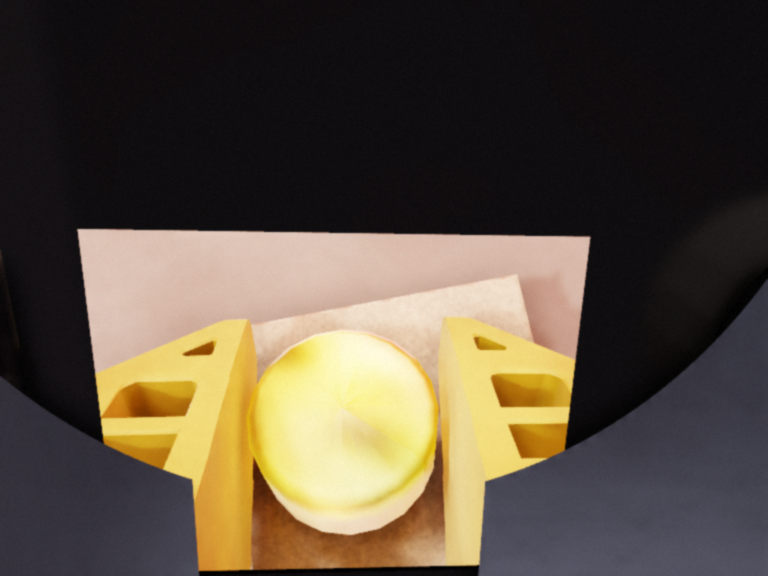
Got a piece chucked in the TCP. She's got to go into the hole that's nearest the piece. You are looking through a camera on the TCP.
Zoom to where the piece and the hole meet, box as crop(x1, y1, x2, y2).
crop(260, 266, 570, 576)
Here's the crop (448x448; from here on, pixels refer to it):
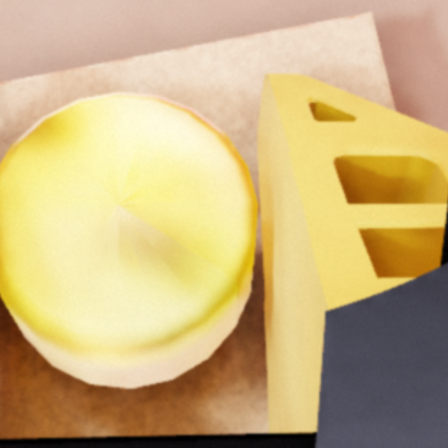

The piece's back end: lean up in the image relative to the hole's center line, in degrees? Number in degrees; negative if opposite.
21

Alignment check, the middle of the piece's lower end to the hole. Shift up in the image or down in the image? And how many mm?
0 mm

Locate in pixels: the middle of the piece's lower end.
[129, 259]

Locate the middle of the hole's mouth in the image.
[134, 257]

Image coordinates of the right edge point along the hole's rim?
[254, 257]

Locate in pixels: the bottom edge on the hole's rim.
[133, 384]

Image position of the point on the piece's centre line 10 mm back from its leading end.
[122, 229]

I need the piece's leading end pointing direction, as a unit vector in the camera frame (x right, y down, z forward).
[0.03, 0.56, 0.83]

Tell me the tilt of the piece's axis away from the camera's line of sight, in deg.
20

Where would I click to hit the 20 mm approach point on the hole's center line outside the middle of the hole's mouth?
[121, 259]

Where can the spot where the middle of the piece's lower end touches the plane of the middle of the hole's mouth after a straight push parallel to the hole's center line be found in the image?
[133, 258]

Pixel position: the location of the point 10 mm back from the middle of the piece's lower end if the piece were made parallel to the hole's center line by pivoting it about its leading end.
[122, 260]
